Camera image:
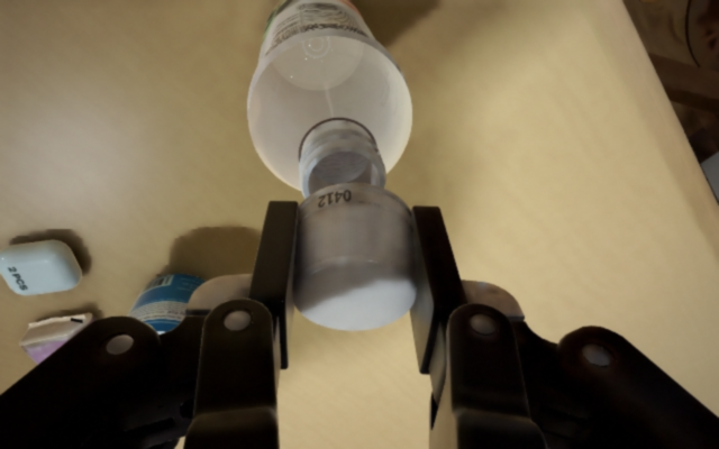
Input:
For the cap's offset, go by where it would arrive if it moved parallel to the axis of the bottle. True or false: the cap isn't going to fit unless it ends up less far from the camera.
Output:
True

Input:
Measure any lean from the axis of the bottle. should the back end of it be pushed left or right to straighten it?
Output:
right

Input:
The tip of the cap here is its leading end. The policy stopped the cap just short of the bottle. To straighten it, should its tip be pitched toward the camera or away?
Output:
Its tip should be pitched away from the camera.

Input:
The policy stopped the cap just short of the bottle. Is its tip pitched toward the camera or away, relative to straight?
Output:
Its tip is pitched toward the camera.

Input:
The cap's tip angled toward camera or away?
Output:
toward
